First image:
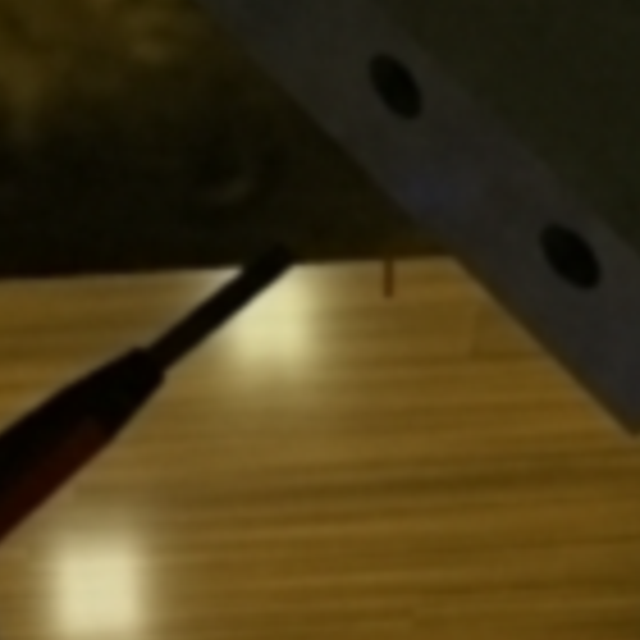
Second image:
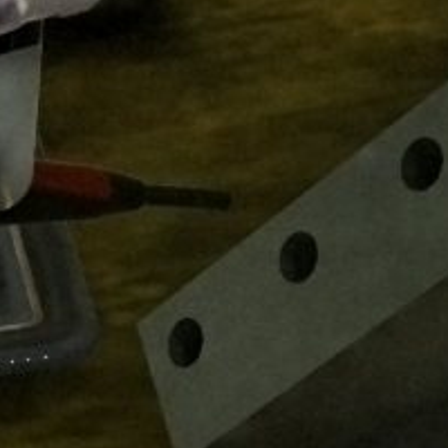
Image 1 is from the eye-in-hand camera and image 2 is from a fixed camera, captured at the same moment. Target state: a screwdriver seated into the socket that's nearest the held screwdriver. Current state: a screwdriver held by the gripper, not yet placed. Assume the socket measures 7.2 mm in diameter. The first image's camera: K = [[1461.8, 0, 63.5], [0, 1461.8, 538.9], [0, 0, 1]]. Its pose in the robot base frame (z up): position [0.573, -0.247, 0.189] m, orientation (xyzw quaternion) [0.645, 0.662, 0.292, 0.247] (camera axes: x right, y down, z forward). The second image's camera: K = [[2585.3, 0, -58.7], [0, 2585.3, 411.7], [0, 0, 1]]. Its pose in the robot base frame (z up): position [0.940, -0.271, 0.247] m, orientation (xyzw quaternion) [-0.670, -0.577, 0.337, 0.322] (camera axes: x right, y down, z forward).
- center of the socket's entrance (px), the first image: x=395, y=86
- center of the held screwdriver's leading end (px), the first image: x=286, y=253
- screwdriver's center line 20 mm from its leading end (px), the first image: x=121, y=389
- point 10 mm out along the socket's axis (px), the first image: x=318, y=146
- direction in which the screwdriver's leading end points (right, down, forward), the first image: [0.77, -0.64, 0.03]
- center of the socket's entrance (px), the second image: x=298, y=257
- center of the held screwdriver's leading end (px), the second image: x=223, y=200
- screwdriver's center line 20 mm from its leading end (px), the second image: x=115, y=191
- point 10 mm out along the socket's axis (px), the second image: x=247, y=246
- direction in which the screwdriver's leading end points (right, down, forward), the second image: [0.75, 0.00, 0.66]
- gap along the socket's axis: 20.4 mm
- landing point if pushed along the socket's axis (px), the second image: x=329, y=225
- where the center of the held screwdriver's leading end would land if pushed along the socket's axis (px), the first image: x=445, y=127
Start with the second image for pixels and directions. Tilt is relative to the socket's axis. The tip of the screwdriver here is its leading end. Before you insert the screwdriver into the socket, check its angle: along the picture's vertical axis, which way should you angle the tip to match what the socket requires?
Down
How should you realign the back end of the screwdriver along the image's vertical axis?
Tilt it up
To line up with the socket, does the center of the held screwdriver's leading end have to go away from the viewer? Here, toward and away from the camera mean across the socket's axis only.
yes
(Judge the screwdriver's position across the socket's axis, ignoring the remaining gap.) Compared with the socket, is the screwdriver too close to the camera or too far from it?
Too close
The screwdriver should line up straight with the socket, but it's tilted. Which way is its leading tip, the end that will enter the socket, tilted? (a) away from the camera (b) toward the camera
a
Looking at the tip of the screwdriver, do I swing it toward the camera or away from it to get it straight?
Toward
